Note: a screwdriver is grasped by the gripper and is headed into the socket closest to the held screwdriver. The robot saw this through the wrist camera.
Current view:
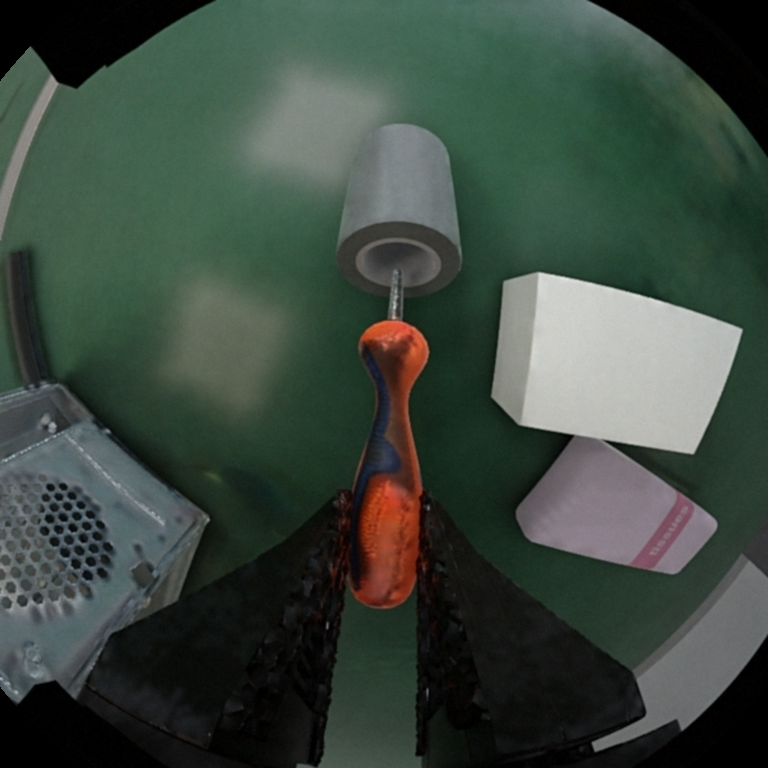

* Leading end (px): (398, 270)
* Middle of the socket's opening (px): (398, 264)
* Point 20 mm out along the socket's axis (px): (396, 323)
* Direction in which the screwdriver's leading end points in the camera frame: [0.05, -1.00, 0.06]
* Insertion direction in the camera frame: [0.05, -0.95, 0.31]
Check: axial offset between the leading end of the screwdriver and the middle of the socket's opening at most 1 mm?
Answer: Yes
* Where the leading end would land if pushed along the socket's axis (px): (398, 270)
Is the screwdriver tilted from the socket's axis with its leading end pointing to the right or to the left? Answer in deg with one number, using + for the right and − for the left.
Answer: 1
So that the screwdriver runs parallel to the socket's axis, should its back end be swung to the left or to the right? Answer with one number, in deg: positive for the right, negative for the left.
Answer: 1
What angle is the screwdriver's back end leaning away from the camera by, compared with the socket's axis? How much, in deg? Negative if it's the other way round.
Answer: 15
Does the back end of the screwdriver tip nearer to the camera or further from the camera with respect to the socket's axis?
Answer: Further
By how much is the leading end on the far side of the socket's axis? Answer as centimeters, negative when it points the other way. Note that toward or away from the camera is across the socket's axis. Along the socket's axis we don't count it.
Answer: 0.3
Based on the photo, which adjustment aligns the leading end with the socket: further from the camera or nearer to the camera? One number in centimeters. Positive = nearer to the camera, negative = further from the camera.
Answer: 0.3
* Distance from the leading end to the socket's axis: 0.3 cm
